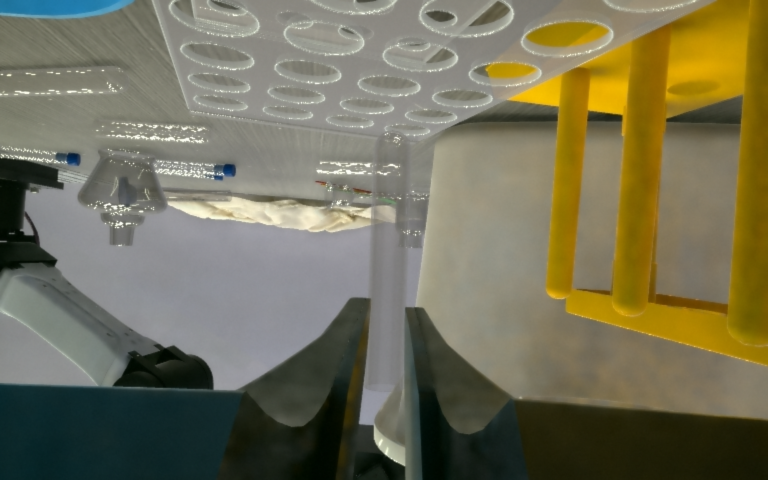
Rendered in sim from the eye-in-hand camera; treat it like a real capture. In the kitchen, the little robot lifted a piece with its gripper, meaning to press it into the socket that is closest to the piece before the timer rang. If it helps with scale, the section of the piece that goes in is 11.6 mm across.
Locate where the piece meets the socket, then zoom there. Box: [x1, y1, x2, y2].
[300, 110, 480, 290]
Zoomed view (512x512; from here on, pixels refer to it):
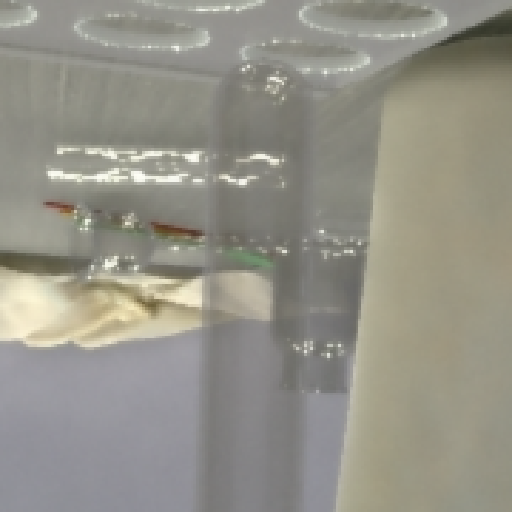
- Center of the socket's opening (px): (305, 58)
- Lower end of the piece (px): (265, 60)
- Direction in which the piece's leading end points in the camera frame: [0.04, -1.00, 0.09]
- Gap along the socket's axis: 1 mm
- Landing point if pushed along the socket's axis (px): (266, 51)

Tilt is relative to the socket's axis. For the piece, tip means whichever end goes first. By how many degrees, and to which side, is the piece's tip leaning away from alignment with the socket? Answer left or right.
2 degrees, left

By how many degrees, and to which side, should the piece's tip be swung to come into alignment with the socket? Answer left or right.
2 degrees, right

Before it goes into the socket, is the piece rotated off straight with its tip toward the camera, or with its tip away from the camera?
It's rotated with its tip away from the camera.
